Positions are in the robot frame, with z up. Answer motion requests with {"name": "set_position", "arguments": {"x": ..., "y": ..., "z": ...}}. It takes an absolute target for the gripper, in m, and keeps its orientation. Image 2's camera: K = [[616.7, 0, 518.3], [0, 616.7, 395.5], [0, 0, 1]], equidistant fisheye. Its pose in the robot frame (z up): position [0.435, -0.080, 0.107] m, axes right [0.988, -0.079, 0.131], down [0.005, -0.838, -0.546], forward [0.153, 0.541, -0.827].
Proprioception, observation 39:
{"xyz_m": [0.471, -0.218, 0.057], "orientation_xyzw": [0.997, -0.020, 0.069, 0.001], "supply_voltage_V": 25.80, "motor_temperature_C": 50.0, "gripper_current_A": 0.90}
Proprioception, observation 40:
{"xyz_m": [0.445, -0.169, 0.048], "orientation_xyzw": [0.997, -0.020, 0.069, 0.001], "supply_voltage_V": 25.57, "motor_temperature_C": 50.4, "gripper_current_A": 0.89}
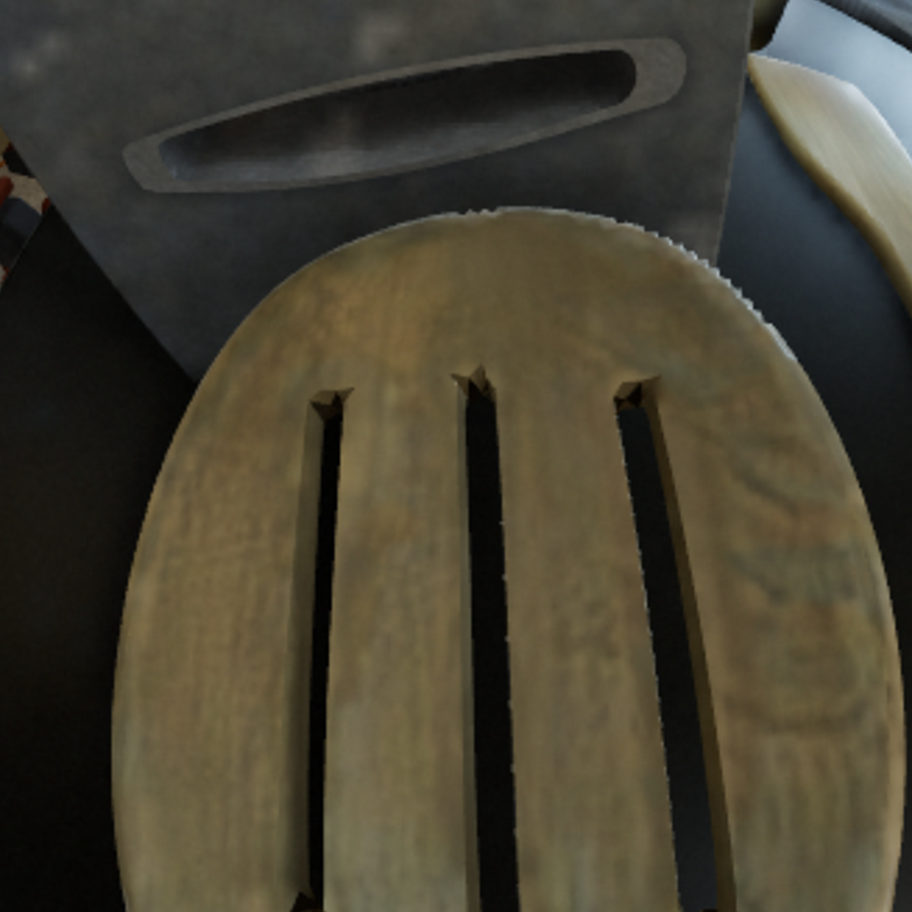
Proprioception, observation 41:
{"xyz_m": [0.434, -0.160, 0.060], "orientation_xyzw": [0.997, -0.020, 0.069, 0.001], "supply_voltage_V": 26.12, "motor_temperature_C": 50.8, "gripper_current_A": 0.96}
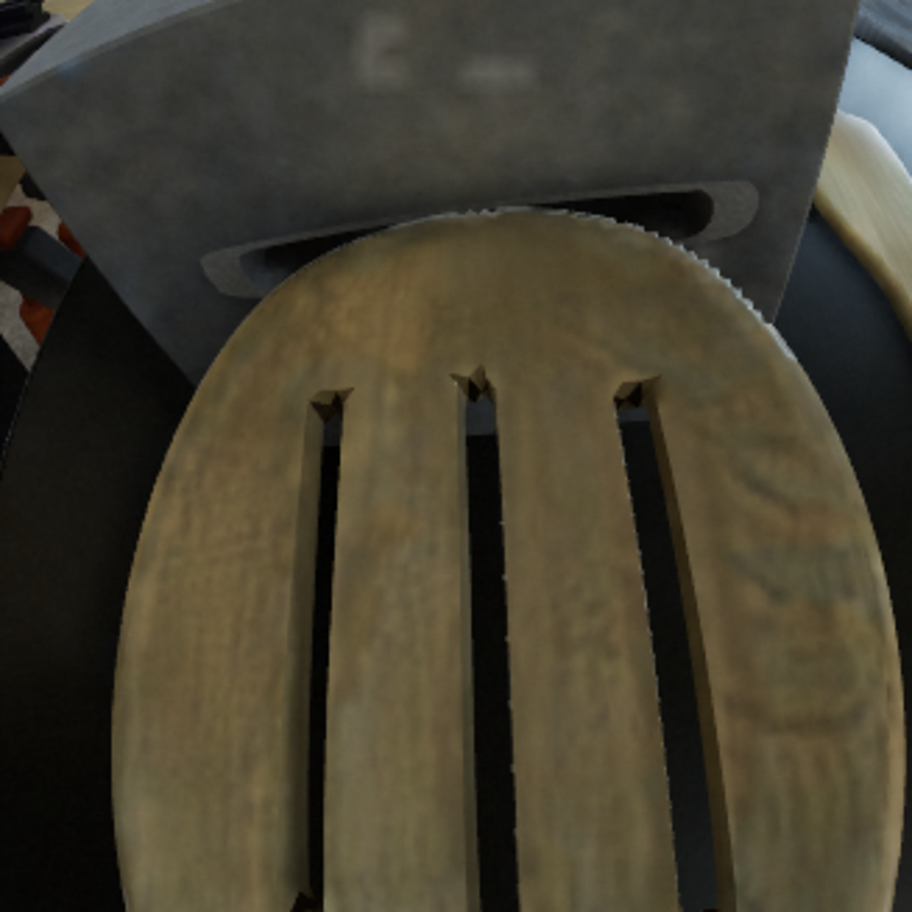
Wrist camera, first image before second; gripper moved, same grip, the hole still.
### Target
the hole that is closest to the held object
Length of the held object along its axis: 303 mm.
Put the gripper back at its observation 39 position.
{"name": "set_position", "arguments": {"x": 0.471, "y": -0.218, "z": 0.057}}

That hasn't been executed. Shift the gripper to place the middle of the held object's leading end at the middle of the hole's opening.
{"name": "set_position", "arguments": {"x": 0.434, "y": -0.160, "z": 0.054}}
